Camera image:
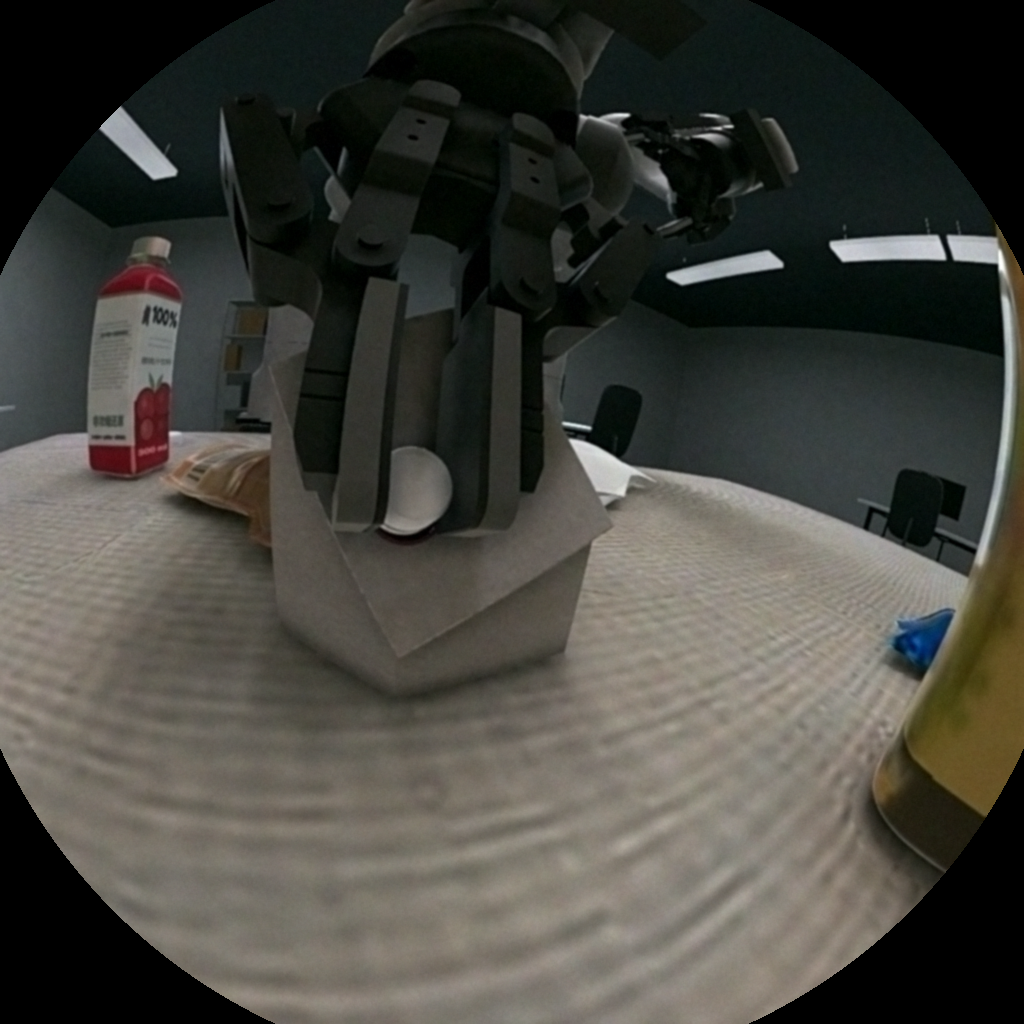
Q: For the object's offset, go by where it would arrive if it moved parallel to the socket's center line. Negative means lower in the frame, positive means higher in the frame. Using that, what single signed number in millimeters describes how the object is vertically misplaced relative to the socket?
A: -0.6 mm
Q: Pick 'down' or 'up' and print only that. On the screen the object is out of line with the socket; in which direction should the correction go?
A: up
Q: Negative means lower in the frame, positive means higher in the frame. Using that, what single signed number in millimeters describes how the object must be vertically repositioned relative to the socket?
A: +0.6 mm
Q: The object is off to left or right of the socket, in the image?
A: Left
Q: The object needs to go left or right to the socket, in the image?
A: Right
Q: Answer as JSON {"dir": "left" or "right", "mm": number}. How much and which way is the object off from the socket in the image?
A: {"dir": "left", "mm": 1.6}
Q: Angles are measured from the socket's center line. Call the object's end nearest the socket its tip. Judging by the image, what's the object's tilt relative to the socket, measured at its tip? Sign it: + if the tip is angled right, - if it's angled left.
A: -7°
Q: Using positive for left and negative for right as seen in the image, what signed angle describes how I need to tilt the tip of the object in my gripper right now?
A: -7°
